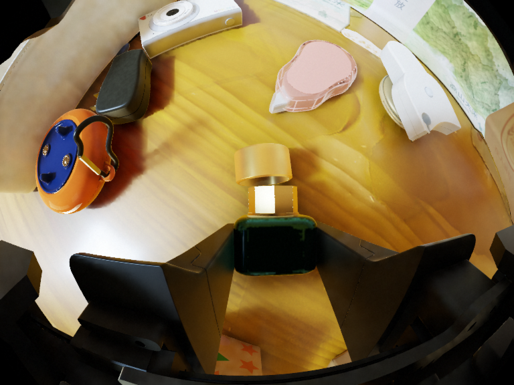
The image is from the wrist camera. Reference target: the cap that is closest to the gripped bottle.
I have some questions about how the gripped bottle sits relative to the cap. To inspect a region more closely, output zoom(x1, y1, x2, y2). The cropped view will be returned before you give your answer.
zoom(210, 160, 350, 300)
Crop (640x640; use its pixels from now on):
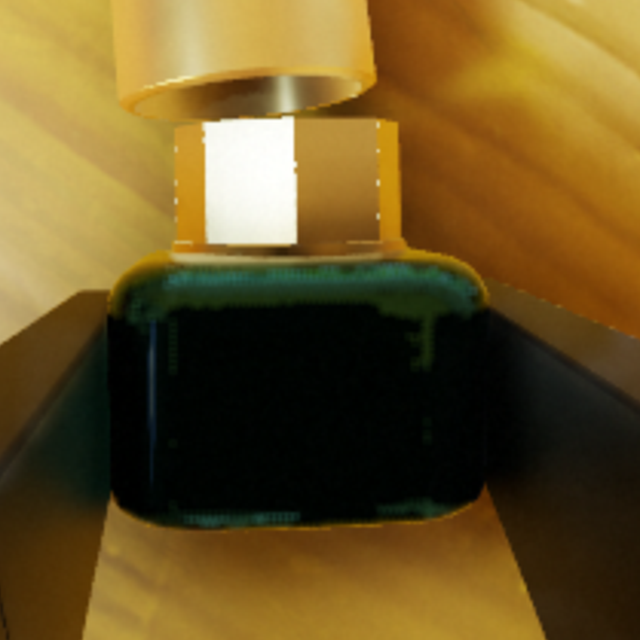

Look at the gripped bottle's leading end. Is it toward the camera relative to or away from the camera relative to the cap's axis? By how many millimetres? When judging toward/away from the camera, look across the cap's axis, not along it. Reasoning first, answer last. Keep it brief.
Leading end at (286, 122), cap at (248, 99)
Gap along the axis ≈ 3.7 mm
Pushed straight in, it lands at (283, 90)
Its miss has a component of 5.0 px toward the camera
Scale that way ≈ 1.48 px/mm
Offset = 5.0 / 1.48 = 3.4 mm
Final answer: Toward, 3.4 mm

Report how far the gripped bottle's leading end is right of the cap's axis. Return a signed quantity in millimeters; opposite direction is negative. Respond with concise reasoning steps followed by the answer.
Leading end at (286, 122), cap at (248, 99)
Gap along the axis ≈ 3.7 mm
Pushed straight in, it lands at (283, 90)
Its miss has a component of 36.1 px right
Scale that way ≈ 8.59 px/mm
Offset = 36.1 / 8.59 = 4.2 mm
Final answer: 4.2

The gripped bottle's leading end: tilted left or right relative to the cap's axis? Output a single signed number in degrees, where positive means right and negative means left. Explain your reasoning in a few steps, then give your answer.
Leading end at (286, 122)
30 mm back along its center line: (289, 382)
If it were straight, that would be at (312, 383)
The difference has a component of 22.5 px left
At about 8.81 px/mm, that's 22.5 / 8.81 = 2.6 mm
Its back end leans asin(2.6 / 30) = 5° that way, so its leading end points right
Final answer: 5

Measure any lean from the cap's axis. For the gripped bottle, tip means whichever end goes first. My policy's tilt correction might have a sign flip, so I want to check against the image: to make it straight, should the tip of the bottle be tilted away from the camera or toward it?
The tip should be tilted away from the camera.

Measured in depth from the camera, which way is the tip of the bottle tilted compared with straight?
Toward the camera
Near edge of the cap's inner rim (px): (243, 77)
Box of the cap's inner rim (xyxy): [134, 75, 360, 119]
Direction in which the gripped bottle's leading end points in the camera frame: [-0.01, -1.00, 0.06]
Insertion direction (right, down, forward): [-0.09, -0.99, 0.12]
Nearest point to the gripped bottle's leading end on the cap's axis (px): (251, 129)
